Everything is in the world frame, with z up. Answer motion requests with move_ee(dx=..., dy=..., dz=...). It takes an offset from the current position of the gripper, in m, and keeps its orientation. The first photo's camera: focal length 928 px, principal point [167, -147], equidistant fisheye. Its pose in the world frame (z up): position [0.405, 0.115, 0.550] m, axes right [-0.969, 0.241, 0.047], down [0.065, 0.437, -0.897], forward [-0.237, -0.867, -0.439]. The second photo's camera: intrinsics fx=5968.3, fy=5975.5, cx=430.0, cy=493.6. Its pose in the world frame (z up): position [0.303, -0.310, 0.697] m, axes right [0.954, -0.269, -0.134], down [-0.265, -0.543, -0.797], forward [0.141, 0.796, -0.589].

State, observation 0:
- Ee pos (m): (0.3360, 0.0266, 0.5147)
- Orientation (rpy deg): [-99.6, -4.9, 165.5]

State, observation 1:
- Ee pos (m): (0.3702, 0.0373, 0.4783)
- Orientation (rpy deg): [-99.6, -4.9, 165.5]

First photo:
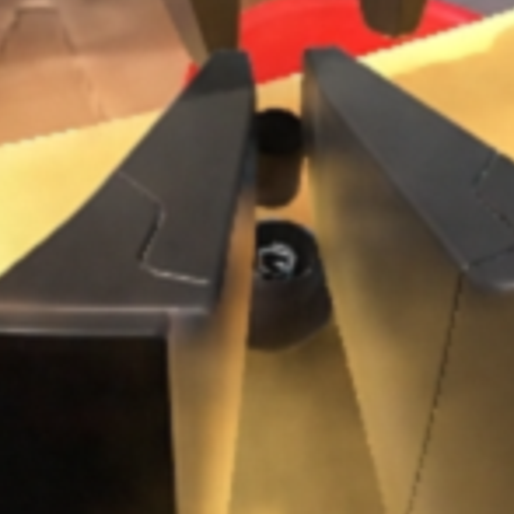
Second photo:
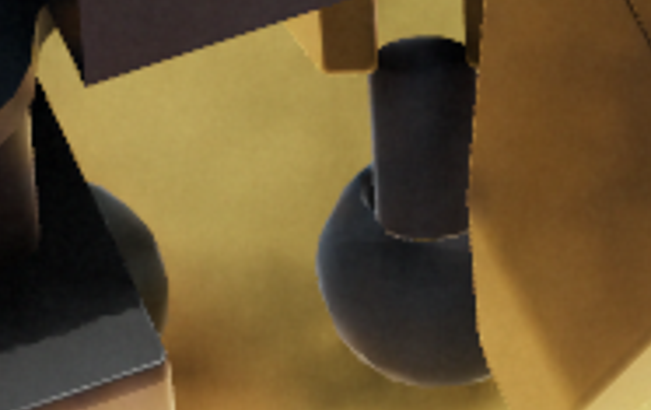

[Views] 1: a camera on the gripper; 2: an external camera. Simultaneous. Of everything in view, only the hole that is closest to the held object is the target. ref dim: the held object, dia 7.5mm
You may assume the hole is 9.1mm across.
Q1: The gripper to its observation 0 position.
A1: move_ee(dx=-0.0342, dy=-0.0107, dz=0.0364)
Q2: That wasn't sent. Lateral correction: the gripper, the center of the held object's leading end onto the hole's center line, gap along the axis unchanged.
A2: move_ee(dx=0.0017, dy=0.0088, dz=0.0000)
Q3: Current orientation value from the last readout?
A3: [-99.6, -4.9, 165.5]
